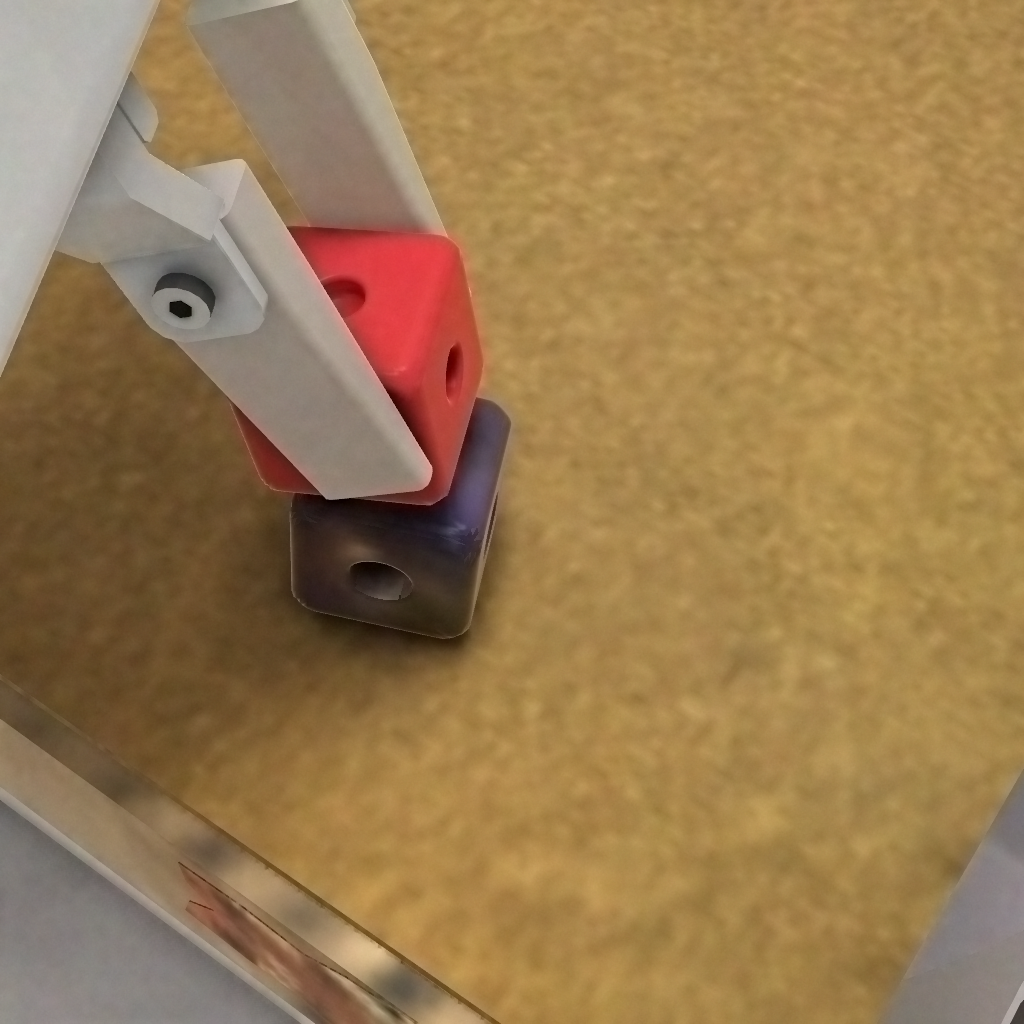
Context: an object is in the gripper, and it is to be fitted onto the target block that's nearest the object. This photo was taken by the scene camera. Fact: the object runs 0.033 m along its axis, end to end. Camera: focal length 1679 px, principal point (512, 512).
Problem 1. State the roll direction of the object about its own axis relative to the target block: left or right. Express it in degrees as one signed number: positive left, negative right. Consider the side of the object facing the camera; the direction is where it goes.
1.2
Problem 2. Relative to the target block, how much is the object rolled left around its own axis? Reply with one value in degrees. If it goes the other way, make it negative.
1.2
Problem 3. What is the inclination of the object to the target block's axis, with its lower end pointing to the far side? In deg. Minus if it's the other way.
-1.4
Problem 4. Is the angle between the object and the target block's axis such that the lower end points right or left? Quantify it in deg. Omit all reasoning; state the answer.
12.5° right
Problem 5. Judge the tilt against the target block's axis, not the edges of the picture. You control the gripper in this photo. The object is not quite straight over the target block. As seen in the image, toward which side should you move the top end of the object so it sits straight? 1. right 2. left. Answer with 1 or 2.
1
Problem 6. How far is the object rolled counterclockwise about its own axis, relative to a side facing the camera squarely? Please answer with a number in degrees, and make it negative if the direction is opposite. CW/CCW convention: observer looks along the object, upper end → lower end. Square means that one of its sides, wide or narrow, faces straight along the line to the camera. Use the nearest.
-27.7
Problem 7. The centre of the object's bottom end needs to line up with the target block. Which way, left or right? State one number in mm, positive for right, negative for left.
5.0
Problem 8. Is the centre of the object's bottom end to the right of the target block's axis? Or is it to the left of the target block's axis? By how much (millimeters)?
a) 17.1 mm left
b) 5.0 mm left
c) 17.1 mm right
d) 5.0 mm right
b
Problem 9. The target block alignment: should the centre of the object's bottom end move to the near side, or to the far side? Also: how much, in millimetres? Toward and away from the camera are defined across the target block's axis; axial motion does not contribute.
0.2 mm to the far side
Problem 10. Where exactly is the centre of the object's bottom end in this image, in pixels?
(377, 428)
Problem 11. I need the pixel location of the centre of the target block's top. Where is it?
(404, 451)
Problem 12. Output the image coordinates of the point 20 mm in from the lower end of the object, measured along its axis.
(354, 352)
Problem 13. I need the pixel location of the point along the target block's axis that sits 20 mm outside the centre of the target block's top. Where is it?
(409, 380)
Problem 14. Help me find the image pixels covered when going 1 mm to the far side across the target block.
4.5
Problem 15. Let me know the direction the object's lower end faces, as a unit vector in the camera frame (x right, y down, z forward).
[0.13, 0.59, 0.80]
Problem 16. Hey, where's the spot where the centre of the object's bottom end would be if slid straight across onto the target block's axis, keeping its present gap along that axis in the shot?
(406, 429)
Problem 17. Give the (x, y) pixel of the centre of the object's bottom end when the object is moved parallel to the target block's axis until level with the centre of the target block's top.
(376, 450)
